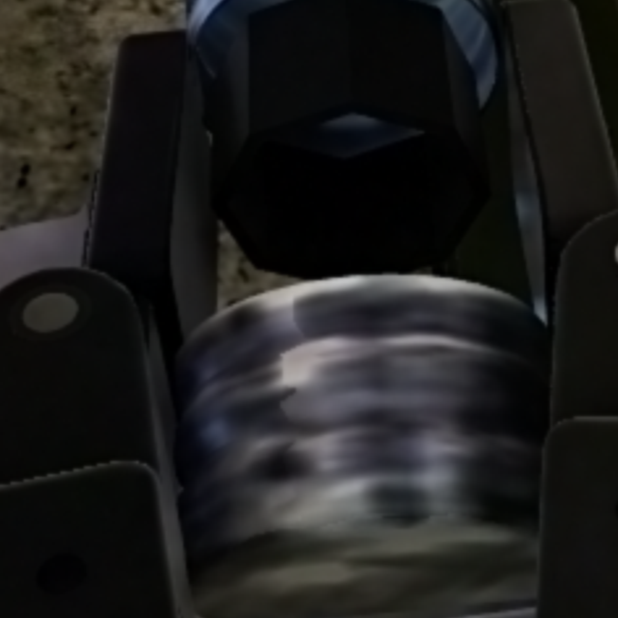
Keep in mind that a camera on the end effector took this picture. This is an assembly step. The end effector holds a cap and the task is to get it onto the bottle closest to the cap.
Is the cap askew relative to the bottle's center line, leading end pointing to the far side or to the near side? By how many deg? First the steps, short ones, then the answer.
Leading end at [363, 351]
10 mm back along its center line: [371, 476]
If it were straight, that would be at [370, 460]
The difference has a component of 19.8 px to the far side
At about 7.69 px/mm, that's 19.8 / 7.69 = 2.6 mm
Its rear end leans asin(2.6 / 10) = 15° that way, so its leading end points to the near side
So: Near side, 15 degrees

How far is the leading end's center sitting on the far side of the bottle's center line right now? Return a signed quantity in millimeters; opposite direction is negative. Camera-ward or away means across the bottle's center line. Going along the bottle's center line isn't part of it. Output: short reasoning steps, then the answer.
Leading end at [363, 351], bottle at [352, 199]
Gap along the axis ≈ 18.1 mm
Pushed straight on, it lands at [352, 179]
Its miss has a component of 19.6 px to the near side
Scale that way ≈ 7.81 px/mm
Offset = 19.6 / 7.81 = 2.5 mm
So: -2.5
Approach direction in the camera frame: [-0.09, -0.65, 0.76]
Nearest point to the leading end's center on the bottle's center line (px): [363, 370]
